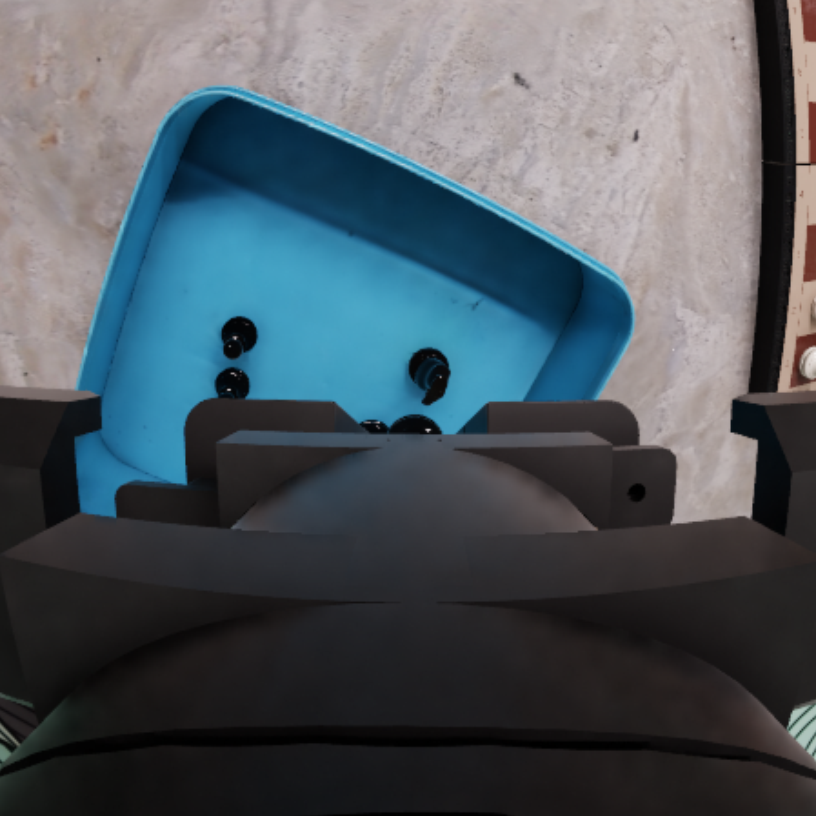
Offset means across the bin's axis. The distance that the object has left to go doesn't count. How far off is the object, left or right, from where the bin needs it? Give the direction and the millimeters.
29.8 mm right
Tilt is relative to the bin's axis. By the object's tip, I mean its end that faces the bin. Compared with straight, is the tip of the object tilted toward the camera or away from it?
The tip is tilted 10° away from the camera.
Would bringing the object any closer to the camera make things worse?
No
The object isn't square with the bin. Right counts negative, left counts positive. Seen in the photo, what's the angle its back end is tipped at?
7°
